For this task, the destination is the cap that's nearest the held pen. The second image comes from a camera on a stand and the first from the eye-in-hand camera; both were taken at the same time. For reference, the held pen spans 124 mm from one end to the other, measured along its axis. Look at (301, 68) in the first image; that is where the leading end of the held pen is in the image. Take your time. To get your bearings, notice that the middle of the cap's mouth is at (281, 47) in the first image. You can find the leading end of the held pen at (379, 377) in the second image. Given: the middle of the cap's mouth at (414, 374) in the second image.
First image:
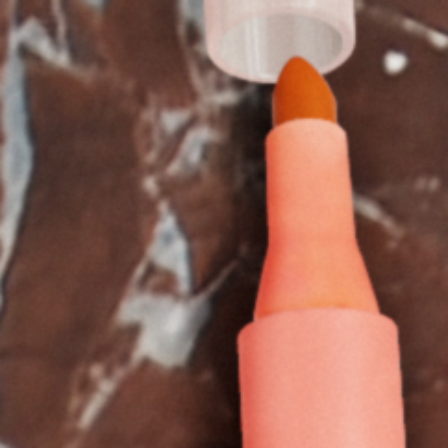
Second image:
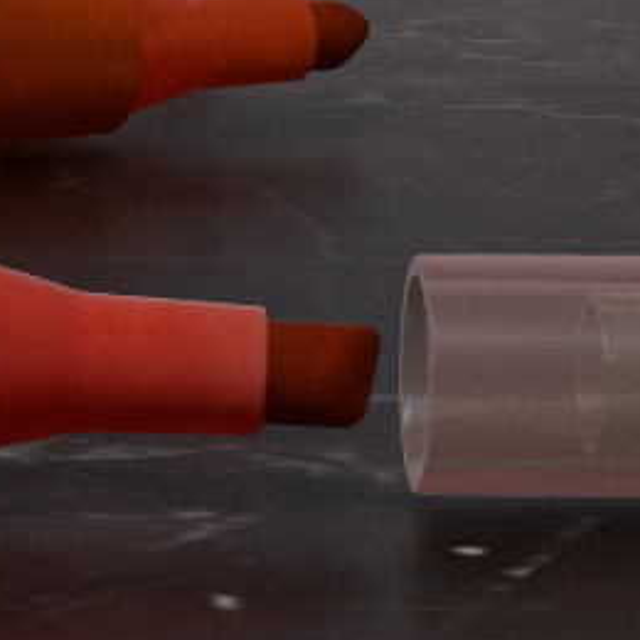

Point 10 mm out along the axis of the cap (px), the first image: (286, 148)
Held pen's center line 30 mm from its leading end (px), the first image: (319, 372)
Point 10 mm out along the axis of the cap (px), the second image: (246, 373)
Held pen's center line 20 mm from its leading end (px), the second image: (37, 359)
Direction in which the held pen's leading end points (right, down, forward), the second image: [0.98, 0.05, 0.21]
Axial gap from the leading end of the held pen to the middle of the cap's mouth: 2.4 mm
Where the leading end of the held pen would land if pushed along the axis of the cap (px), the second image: (418, 377)
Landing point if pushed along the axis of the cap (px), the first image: (300, 45)

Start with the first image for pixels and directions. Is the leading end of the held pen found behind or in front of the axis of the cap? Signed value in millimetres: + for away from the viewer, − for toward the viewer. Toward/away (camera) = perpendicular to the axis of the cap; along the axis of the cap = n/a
-0.2

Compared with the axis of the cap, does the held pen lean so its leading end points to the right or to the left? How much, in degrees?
0°

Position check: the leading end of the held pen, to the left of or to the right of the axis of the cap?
Right

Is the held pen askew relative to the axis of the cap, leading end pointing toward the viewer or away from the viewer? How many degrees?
Away, 3°

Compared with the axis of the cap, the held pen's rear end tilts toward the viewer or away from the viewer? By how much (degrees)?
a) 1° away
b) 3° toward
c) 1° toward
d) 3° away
b
